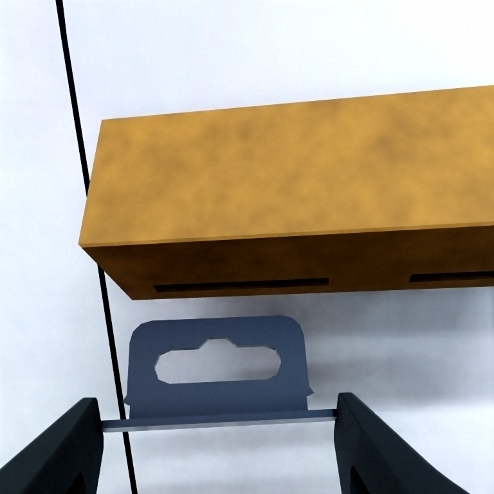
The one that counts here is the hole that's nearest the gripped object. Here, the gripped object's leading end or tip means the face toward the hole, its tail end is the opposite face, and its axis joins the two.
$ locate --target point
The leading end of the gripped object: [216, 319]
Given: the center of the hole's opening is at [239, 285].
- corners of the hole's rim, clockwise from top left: [152, 285], [328, 277], [328, 285], [157, 292]
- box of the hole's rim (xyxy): [152, 277, 328, 292]
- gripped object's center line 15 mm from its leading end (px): [218, 382]
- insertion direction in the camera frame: [0.01, -0.89, 0.45]
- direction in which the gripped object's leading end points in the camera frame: [-0.05, -0.90, 0.43]
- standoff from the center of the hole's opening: 9.0 mm
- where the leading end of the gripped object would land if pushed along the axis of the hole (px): [218, 284]
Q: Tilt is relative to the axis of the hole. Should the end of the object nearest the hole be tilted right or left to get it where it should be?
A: right
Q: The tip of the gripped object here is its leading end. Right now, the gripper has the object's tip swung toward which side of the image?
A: Left
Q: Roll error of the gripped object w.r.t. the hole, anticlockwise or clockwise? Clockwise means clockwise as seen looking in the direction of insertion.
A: clockwise
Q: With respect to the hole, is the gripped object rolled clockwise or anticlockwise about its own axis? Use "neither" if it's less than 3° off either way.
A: clockwise
